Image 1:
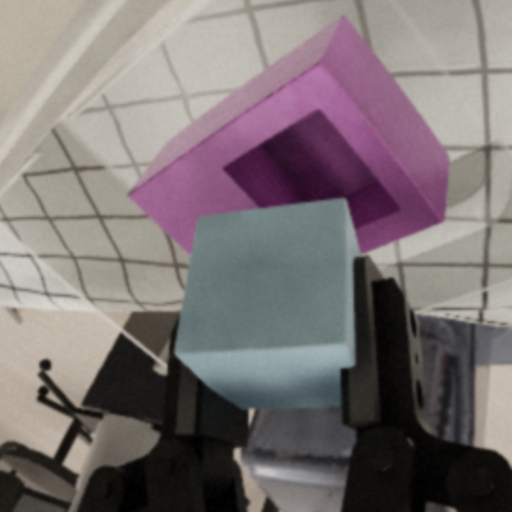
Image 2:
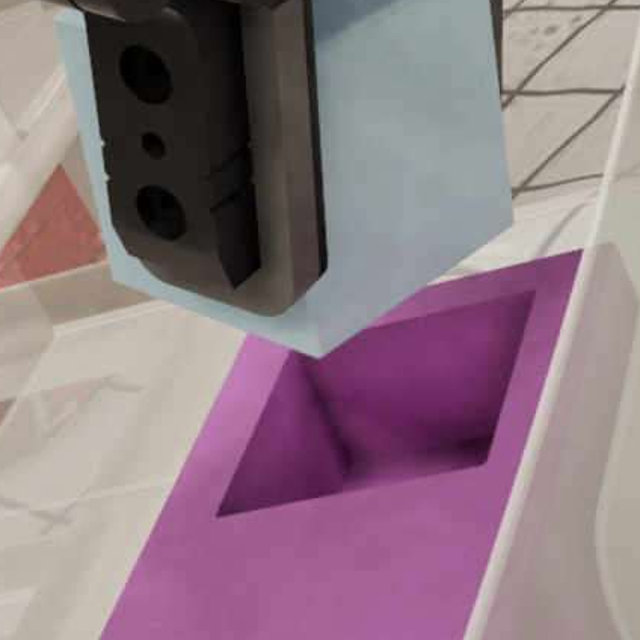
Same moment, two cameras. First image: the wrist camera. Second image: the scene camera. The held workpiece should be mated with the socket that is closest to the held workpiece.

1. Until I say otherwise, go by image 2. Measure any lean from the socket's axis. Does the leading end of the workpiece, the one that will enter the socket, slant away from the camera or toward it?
away

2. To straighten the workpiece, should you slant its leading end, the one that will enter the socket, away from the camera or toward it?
toward

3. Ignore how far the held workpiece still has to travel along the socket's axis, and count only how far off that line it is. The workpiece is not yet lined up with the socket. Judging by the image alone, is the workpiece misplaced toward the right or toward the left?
Toward the right

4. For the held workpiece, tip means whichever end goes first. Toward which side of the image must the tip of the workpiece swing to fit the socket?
Right

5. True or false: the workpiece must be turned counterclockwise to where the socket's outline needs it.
True

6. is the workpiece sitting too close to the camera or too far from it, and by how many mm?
too close to the camera, 1.5 mm
